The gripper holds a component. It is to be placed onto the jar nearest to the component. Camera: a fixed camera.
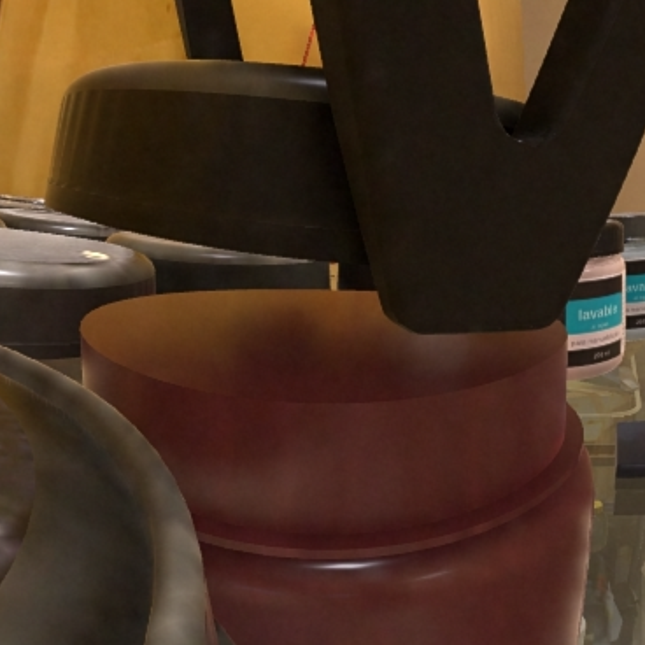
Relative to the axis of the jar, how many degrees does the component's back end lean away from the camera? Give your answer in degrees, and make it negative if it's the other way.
1

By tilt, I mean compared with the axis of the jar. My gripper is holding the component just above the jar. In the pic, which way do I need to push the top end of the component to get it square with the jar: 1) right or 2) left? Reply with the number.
2

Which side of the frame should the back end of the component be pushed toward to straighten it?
Left

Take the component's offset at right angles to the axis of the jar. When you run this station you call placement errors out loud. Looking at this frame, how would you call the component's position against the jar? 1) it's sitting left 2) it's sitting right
1

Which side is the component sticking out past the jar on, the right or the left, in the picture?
left

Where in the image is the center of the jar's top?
(323, 325)

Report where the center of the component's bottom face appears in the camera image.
(318, 237)

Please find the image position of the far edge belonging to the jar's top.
(322, 289)

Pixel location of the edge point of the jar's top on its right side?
(551, 314)

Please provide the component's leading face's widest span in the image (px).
551

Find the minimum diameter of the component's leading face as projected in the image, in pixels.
37

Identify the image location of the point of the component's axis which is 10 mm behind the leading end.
(325, 162)

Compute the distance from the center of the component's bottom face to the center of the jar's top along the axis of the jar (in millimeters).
11.6

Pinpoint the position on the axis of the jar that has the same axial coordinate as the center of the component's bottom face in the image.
(323, 238)

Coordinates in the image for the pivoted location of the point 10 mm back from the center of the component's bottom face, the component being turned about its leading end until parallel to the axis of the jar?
(319, 161)

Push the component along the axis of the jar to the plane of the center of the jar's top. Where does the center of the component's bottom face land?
(318, 323)

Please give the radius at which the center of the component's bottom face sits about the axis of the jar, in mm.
1.0
